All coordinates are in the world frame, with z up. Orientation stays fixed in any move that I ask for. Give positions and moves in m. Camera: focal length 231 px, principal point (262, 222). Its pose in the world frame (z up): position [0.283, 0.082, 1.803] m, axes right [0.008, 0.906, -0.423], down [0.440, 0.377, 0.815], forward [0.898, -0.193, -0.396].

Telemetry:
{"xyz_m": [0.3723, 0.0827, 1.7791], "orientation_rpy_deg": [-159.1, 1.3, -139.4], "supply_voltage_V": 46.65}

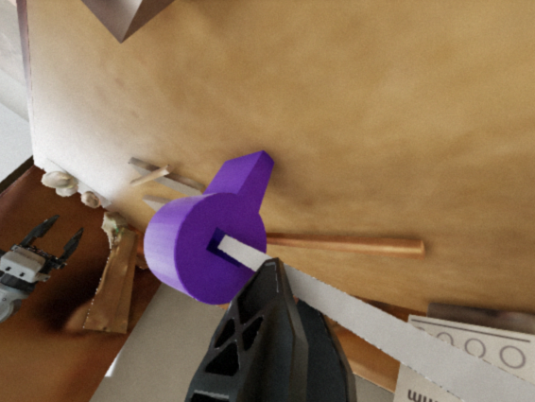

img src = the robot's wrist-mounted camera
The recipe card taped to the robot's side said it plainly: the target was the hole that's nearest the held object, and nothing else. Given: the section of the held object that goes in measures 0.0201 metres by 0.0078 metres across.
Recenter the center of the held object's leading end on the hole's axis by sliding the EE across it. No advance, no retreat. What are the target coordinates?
[0.3721, 0.0825, 1.7792]
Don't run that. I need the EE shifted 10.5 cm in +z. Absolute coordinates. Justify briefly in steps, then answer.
Now at [0.3723, 0.0827, 1.7791]
Move by [0.0000, 0.0000, 0.1050]
x: 0.3723 + 0.0000 = 0.3723
y: 0.0827 + 0.0000 = 0.0827
z: 1.7791 + 0.1050 = 1.8841
=> [0.3723, 0.0827, 1.8841]
